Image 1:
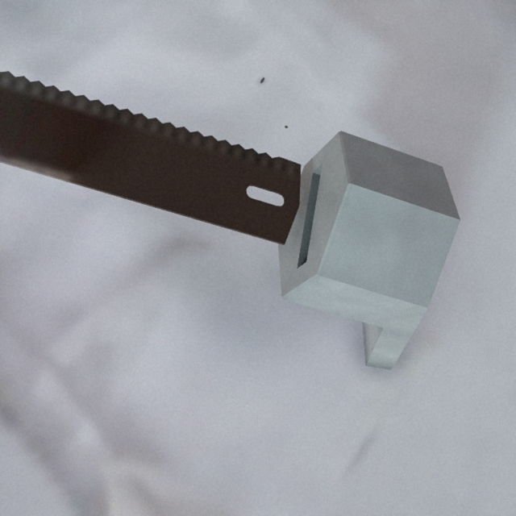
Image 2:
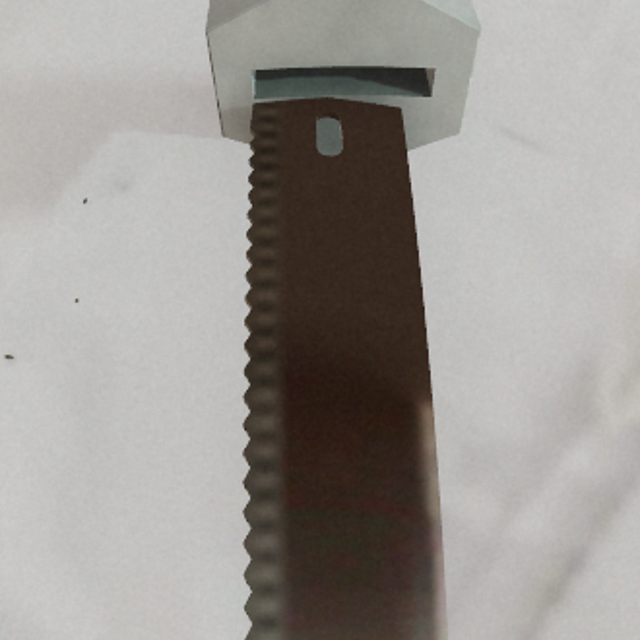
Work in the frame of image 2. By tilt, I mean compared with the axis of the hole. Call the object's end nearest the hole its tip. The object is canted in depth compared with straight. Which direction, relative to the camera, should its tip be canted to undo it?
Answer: Away from the camera

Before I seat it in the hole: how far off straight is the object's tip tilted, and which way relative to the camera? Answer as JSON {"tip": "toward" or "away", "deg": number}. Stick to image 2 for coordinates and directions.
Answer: {"tip": "toward", "deg": 2.8}

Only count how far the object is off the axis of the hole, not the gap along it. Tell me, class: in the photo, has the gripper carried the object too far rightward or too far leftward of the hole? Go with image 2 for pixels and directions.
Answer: It has carried it too far leftward.

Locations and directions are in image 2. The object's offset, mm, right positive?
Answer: -3.1 mm

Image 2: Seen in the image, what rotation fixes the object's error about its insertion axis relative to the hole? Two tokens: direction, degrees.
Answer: anticlockwise 4.0

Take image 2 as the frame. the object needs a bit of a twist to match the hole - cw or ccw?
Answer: ccw

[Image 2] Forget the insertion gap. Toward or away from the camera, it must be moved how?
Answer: Toward the camera

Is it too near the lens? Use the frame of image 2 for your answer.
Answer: No
